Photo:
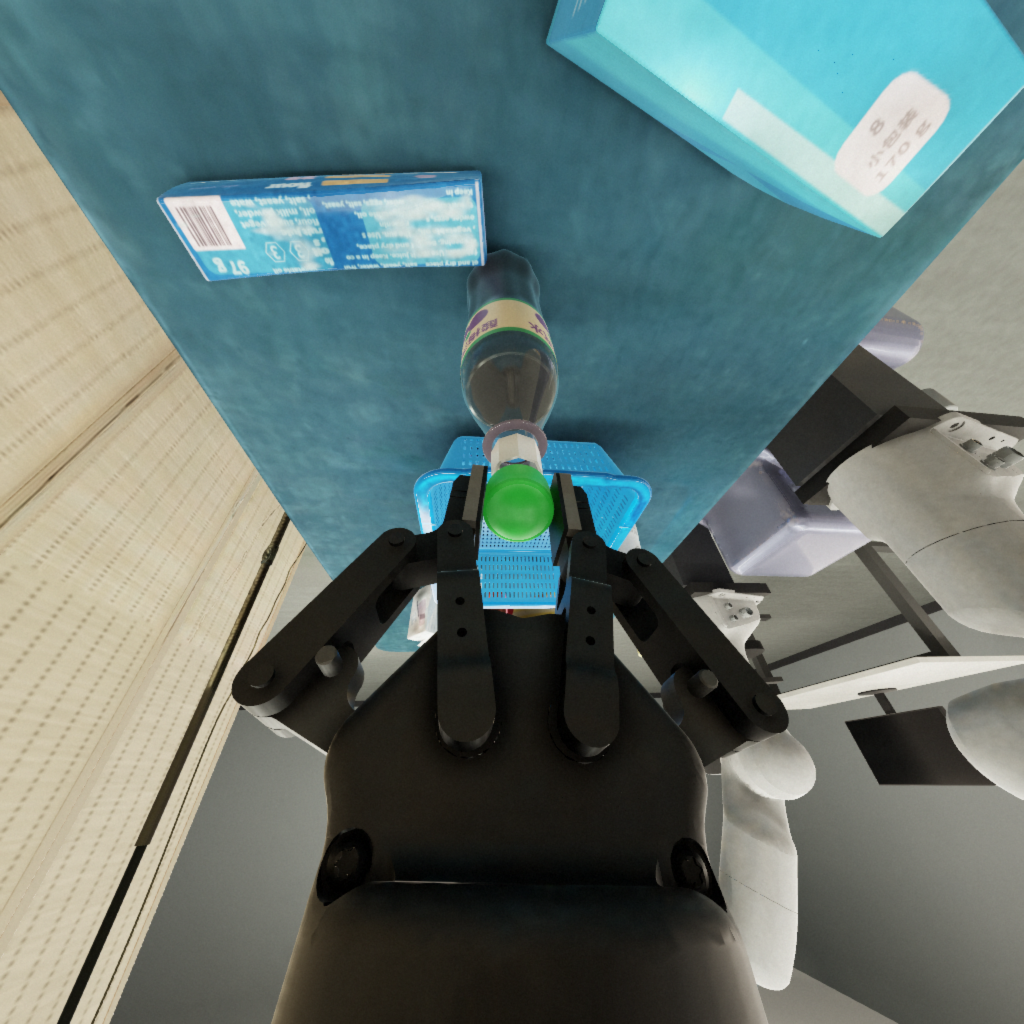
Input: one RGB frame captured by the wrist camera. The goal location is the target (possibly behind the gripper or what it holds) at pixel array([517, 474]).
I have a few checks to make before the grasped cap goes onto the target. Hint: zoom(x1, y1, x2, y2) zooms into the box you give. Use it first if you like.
zoom(440, 410, 590, 560)
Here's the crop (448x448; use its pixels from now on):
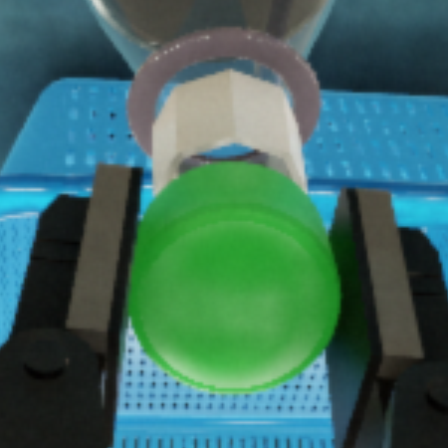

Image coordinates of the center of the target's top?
(230, 193)

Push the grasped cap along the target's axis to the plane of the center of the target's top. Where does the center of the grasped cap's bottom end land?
(227, 201)

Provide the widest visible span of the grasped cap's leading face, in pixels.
194 px

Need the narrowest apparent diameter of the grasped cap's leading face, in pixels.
177 px

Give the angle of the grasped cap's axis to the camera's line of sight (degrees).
23.7 degrees

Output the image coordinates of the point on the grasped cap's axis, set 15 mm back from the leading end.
(233, 295)

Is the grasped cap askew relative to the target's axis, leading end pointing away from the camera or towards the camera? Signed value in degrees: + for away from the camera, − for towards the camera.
25.6

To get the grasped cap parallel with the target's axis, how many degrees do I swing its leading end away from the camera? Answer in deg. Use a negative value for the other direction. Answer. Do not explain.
-25.6

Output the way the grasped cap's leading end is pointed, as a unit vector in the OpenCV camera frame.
[-0.01, -0.45, 0.90]

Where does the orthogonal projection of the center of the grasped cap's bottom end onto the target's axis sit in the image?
(234, 246)

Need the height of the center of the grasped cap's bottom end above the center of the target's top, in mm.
11.5 mm

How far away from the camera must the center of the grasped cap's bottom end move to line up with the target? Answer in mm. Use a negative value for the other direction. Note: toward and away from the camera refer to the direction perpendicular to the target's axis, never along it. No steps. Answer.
-1.7

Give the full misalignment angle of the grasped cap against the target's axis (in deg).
25.6 degrees
